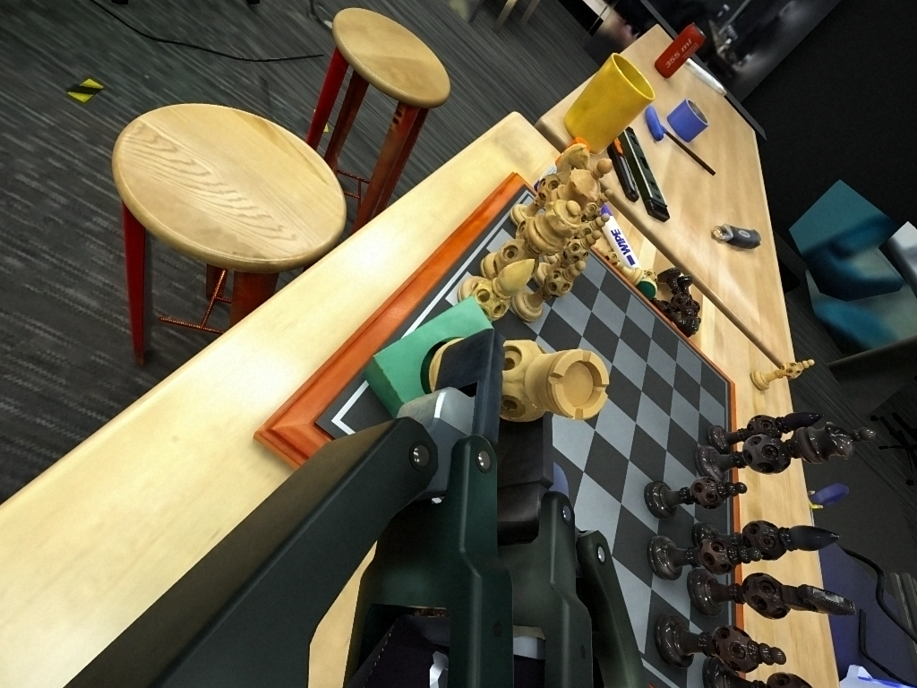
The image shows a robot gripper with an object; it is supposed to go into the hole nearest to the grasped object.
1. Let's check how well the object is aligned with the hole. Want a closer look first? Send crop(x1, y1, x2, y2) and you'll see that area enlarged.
crop(360, 280, 610, 530)
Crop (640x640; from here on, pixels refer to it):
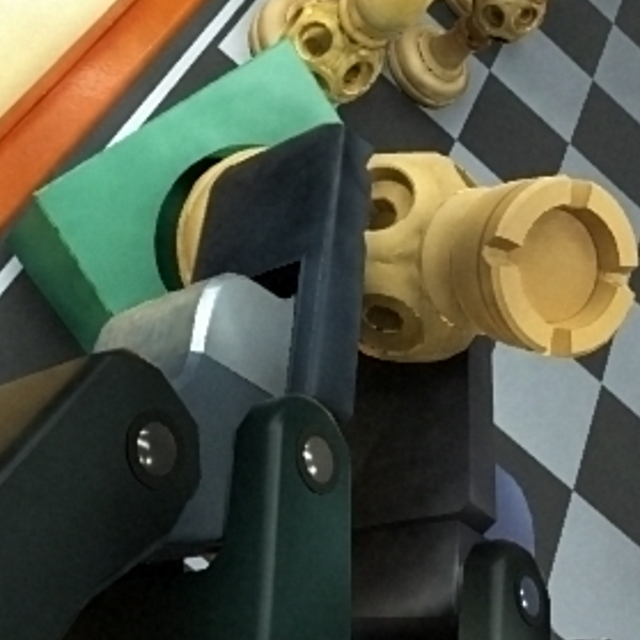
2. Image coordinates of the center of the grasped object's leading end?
[261, 242]
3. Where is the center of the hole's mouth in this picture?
[251, 241]
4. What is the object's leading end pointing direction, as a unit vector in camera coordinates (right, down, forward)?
[-0.38, 0.05, 0.92]
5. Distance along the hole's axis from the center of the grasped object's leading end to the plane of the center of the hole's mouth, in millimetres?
Unclear from nearly end-on: probably 1 to 20 mm. A look from the side would help.
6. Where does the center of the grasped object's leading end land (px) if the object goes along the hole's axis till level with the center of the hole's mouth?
[246, 240]
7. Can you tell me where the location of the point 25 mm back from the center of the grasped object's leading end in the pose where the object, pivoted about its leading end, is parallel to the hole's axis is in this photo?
[296, 245]
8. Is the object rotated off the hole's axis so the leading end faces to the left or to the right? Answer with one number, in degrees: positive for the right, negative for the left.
-12
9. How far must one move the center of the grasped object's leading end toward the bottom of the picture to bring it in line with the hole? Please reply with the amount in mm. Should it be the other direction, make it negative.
0.2
